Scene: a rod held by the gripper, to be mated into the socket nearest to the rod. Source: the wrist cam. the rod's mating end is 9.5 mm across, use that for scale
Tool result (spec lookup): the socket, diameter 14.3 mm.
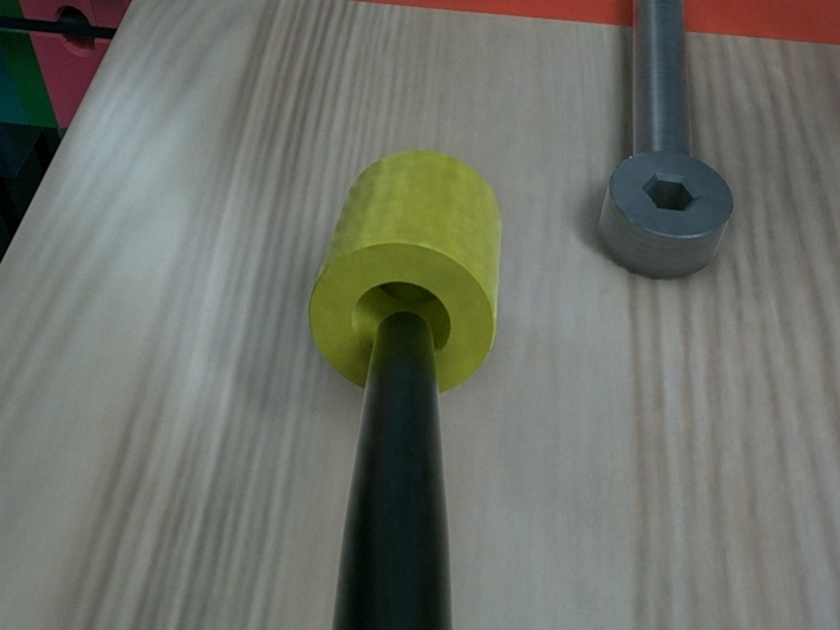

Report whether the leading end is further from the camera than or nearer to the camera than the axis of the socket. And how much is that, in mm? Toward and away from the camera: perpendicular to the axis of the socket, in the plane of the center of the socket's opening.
Further, 0.5 mm
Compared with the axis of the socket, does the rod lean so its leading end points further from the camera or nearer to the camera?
Further
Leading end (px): (404, 329)
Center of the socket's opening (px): (401, 324)
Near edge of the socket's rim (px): (409, 282)
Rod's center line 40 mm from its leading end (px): (396, 512)
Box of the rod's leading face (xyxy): [377, 306, 430, 352]
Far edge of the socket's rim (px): (393, 364)
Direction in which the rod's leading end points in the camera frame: [0.01, -0.48, 0.88]
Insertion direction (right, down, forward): [0.10, -0.54, 0.84]
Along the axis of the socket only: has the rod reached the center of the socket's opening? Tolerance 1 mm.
Yes
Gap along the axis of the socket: 0.4 mm
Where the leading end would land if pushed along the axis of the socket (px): (404, 328)
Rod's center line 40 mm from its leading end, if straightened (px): (364, 530)
